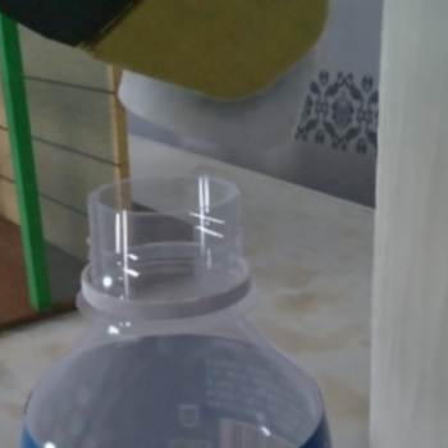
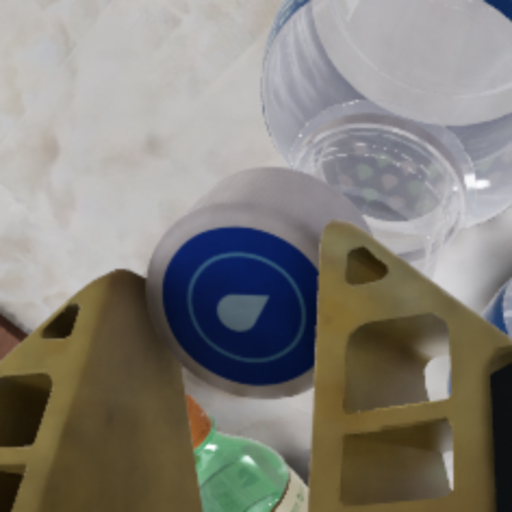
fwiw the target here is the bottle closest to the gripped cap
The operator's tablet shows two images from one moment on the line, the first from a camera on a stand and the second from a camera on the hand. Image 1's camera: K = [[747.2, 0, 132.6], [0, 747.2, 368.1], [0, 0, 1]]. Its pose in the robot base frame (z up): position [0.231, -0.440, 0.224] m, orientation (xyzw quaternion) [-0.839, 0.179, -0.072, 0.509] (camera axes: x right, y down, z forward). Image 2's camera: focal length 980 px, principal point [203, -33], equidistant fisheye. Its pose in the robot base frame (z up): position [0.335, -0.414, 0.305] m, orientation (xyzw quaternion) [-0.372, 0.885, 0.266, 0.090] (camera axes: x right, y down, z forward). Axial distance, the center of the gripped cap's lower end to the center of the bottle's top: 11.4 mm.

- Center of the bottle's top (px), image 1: [162, 192]
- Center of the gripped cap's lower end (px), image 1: [206, 114]
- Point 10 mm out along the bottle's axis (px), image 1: [159, 132]
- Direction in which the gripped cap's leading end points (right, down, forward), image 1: [-0.20, 0.80, 0.56]
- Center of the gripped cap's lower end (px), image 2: [278, 264]
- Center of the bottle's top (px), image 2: [355, 251]
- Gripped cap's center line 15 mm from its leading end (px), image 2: [246, 308]
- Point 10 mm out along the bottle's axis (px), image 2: [339, 293]
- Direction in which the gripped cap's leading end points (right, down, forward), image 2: [0.36, -0.13, 0.92]
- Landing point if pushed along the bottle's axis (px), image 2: [300, 217]
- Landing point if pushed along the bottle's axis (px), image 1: [207, 180]
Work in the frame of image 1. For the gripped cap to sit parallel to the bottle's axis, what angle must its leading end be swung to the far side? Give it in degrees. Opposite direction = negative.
-6.0
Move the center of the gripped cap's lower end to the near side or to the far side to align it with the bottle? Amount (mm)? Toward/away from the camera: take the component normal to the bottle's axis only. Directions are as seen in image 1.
Near side, 7 mm
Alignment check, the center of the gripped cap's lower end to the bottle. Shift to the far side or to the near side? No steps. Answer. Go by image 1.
Near side
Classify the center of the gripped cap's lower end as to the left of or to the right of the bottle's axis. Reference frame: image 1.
Right
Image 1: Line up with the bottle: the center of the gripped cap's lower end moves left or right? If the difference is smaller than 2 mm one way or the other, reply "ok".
Left
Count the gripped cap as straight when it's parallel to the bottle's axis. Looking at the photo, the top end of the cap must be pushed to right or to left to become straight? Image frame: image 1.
left
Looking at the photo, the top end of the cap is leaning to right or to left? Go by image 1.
right
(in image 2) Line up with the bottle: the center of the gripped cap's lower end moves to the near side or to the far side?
Far side
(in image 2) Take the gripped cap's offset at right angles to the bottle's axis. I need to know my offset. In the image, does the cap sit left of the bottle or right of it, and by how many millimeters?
Left of it, 10 mm
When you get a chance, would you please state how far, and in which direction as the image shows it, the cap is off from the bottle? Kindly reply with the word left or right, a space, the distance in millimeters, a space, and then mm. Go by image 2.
left 10 mm
